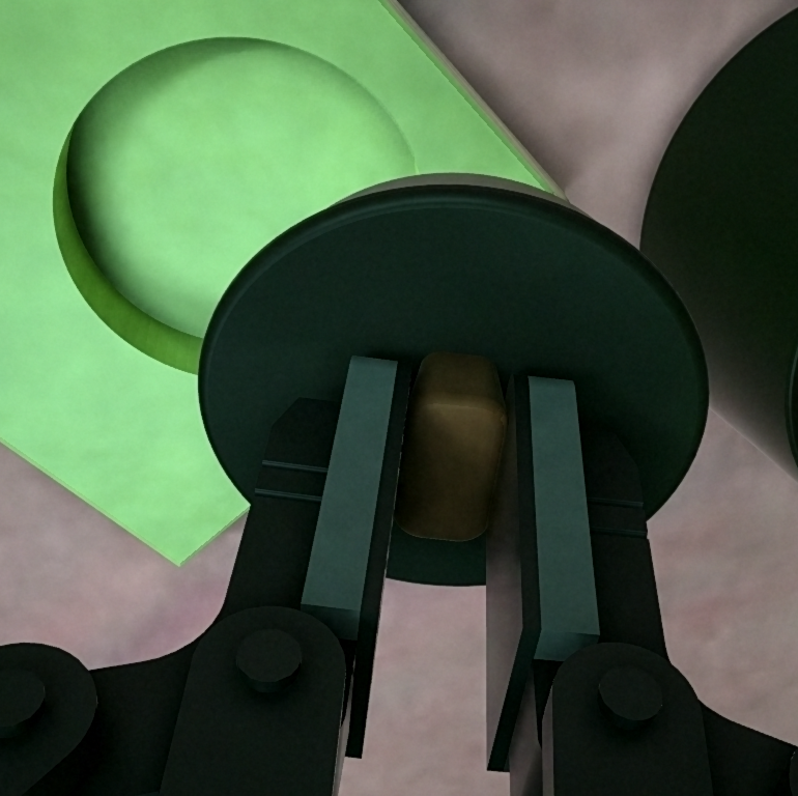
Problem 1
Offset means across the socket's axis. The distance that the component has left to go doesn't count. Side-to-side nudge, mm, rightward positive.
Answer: -28.5 mm

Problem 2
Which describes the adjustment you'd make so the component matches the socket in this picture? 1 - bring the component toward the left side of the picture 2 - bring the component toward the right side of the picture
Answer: 1

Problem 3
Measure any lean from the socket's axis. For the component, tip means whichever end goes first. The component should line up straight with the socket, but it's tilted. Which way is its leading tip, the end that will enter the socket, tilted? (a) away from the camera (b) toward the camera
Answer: b

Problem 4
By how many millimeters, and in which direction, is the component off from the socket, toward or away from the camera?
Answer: 2.5 mm toward the camera

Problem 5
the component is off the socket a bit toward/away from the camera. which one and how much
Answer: toward, 2.5 mm

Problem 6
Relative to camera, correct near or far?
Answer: Far

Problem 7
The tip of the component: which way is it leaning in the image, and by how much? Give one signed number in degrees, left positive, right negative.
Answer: -10°

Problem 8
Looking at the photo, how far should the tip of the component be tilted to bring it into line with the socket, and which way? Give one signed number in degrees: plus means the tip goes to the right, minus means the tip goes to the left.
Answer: -10°
